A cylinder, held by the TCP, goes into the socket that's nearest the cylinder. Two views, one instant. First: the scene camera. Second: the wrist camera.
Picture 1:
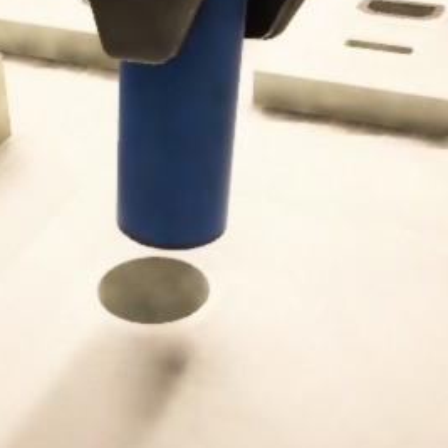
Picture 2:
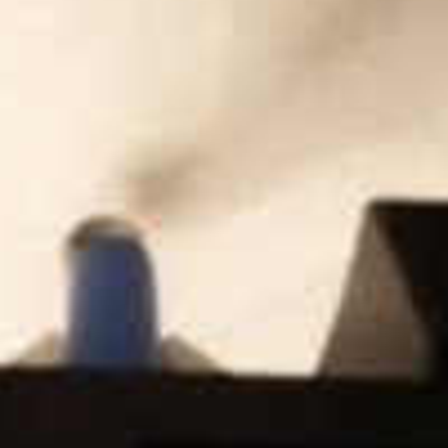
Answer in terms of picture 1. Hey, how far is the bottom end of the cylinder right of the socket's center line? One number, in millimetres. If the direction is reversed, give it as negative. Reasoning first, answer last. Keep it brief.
Leading end at (171, 223), socket at (153, 288)
Gap along the axis ≈ 14.3 mm
Pushed straight in, it lands at (173, 303)
Its miss has a component of 19.0 px right
Scale that way ≈ 6.56 px/mm
Offset = 19.0 / 6.56 = 2.9 mm
=> 2.9
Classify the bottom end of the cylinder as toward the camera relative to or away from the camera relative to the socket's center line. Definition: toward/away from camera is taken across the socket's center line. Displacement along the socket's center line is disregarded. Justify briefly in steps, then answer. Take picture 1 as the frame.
Picture 1: leading end at (171, 223), socket at (153, 288)
Picture 2: leading end at (112, 275), socket at (106, 256)
Let g be the gap along the axis, d the offset away from picture 1's camera, and s the offset to the right in picture 1
s ≈ 2.9 mm
In picture 1 it looks 9.1 mm out along the axis: 0.8 g + 0.59 d - 0.01 s = 9.1
In picture 2 it looks 0.7 mm across the axis (right is positive): -0.69 d - 0.72 s = 0.7
Solving: g = 14.4 mm, d = -4.0 mm
=> toward
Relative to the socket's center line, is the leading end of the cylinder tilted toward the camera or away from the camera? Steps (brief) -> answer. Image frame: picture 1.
Leading end at (171, 223)
20 mm back along its center line: (178, 92)
If it were straight, that would be at (169, 95)
The difference has a component of 3.0 px away from the camera
At about 3.22 px/mm, that's 3.0 / 3.22 = 0.9 mm
Its tail end leans asin(0.9 / 20) = 3° that way, so its leading end points toward the camera
=> toward
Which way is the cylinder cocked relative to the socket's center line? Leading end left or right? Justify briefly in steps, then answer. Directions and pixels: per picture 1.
Leading end at (171, 223)
20 mm back along its center line: (178, 92)
If it were straight, that would be at (169, 95)
The difference has a component of 9.5 px right
At about 7.59 px/mm, that's 9.5 / 7.59 = 1.3 mm
Its tail end leans asin(1.3 / 20) = 4° that way, so its leading end points left
=> left
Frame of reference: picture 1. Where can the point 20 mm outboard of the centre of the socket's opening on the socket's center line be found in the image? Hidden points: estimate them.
(149, 175)
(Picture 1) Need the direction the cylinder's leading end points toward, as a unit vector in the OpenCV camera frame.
[-0.05, 0.86, 0.50]
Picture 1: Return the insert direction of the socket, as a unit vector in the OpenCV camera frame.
[0.01, 0.84, 0.54]
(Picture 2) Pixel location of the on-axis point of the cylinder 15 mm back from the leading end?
(112, 327)
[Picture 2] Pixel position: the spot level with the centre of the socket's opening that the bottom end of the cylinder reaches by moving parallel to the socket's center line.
(106, 233)
